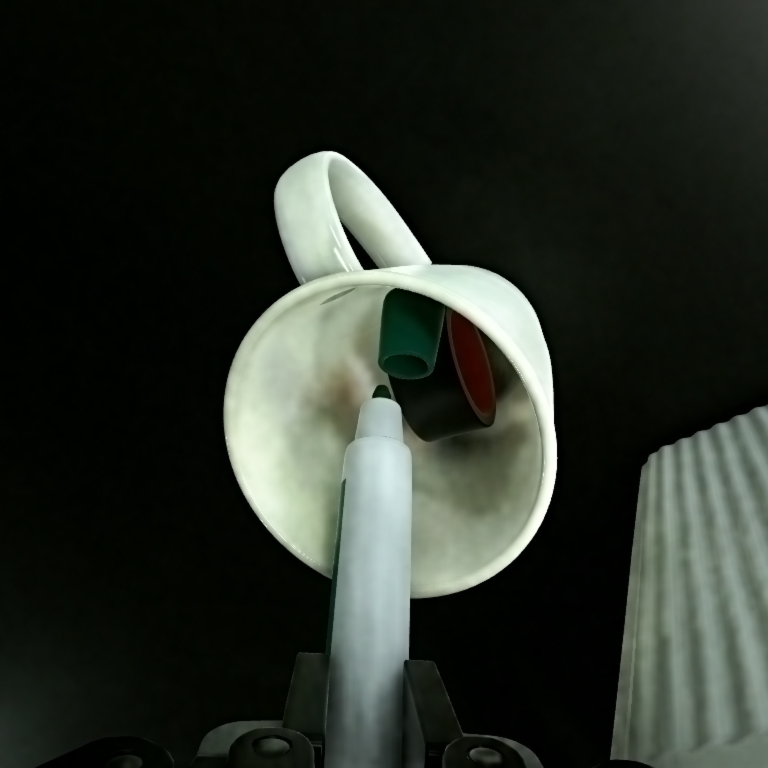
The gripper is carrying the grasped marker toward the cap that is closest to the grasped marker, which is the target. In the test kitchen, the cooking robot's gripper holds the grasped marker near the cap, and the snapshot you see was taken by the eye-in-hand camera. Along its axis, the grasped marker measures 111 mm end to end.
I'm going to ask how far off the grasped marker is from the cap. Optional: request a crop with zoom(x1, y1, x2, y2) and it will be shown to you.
zoom(250, 310, 490, 550)
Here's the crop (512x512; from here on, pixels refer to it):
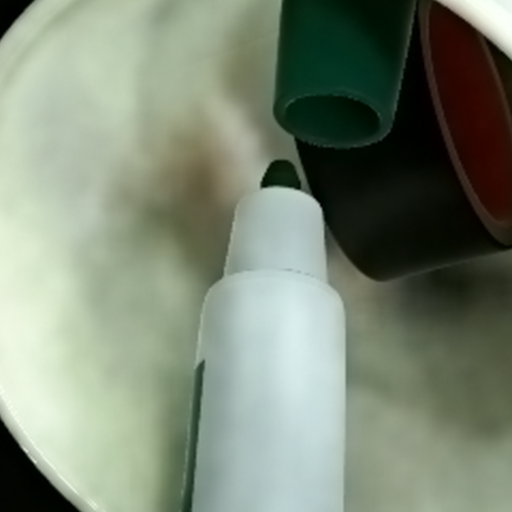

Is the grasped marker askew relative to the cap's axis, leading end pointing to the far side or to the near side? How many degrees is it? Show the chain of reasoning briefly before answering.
If it were straight, the grasped marker would be seen about 63° from end-on
It's seen about 54° from end-on
Its tail end leans 63 - 54 = 9° to the near side, so its leading end points to the far side
So: far side, 9 deg

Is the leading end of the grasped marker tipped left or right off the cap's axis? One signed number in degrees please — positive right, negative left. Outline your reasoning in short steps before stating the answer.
Leading end at (281, 165)
30 mm back along its center line: (270, 370)
If it were straight, that would be at (241, 382)
The difference has a component of 26.4 px right
At about 8.38 px/mm, that's 26.4 / 8.38 = 3.2 mm
Its tail end leans asin(3.2 / 30) = 6° that way, so its leading end points left
So: -6

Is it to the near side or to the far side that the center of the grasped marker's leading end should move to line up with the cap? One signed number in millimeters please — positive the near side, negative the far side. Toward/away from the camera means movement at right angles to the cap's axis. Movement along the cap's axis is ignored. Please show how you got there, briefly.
Leading end at (281, 165), cap at (332, 120)
Gap along the axis ≈ 9.8 mm
Pushed straight in, it lands at (293, 101)
Its miss has a component of 11.8 px to the near side
Scale that way ≈ 3.69 px/mm
Offset = 11.8 / 3.69 = 3.2 mm
So: -3.2

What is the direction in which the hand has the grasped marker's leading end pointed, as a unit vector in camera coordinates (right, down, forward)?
[0.04, -0.80, 0.59]
